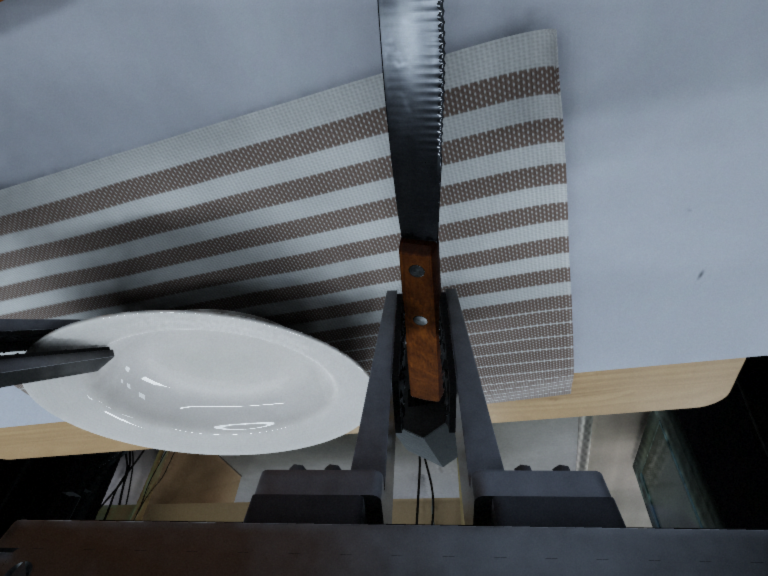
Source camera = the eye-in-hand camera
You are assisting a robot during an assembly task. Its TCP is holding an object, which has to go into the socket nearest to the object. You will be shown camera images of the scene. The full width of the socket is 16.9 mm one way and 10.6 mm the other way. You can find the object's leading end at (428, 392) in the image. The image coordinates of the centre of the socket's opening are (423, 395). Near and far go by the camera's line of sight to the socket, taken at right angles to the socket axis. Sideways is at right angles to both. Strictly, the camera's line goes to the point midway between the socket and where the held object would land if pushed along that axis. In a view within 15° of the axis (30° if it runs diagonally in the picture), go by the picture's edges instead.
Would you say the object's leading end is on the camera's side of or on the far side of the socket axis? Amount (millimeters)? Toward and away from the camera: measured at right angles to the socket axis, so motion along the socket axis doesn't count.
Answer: camera's side, 3 mm

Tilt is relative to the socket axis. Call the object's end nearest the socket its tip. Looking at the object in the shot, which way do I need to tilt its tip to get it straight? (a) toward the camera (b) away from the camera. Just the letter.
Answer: a

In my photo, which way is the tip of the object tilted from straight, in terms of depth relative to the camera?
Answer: Away from the camera

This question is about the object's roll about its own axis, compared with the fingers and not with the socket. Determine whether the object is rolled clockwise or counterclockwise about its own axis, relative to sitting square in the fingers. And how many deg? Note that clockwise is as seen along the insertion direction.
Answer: clockwise, 13°

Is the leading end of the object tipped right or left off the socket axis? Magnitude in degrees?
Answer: left, 14°

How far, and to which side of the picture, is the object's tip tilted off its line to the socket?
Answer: 14° to the left

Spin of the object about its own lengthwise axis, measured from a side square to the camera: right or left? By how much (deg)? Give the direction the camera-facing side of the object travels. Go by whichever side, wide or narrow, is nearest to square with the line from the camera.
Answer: left, 14°

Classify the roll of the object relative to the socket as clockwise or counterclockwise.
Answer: clockwise

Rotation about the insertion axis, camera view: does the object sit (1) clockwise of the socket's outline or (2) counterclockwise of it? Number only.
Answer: 1

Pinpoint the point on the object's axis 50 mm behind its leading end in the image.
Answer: (424, 328)

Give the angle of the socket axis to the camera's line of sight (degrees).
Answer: 36°

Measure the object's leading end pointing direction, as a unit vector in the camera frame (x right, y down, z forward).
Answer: [0.10, 0.70, 0.71]

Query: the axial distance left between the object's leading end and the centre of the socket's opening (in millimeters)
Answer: 5 mm

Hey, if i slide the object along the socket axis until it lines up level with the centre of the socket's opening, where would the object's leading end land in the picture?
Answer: (431, 397)

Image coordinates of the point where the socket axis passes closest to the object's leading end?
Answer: (420, 390)

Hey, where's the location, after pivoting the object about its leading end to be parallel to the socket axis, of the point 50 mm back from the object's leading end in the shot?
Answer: (393, 331)
